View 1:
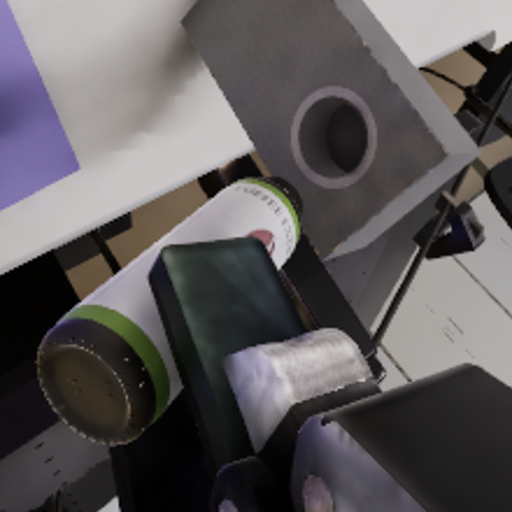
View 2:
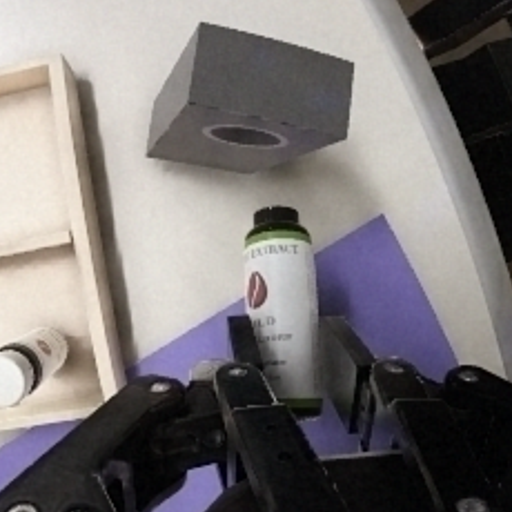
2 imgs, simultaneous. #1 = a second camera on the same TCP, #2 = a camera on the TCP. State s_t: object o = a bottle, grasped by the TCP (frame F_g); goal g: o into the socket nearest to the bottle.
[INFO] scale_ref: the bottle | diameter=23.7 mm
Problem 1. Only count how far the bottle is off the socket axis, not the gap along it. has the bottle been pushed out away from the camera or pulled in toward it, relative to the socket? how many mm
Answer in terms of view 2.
pulled in toward the camera, 10.3 mm
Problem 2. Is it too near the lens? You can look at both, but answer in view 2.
Yes
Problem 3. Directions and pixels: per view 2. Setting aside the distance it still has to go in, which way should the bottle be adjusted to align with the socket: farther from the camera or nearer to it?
Farther
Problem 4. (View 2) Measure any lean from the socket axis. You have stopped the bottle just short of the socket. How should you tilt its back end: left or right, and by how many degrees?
Left, 10.2°
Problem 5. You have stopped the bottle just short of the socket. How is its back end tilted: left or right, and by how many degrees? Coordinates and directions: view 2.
Right, 10.2°
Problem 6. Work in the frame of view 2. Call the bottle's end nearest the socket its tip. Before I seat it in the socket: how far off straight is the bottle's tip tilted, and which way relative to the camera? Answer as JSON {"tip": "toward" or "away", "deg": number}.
{"tip": "away", "deg": 19.3}
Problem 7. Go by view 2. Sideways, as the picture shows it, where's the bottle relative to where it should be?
Too far right
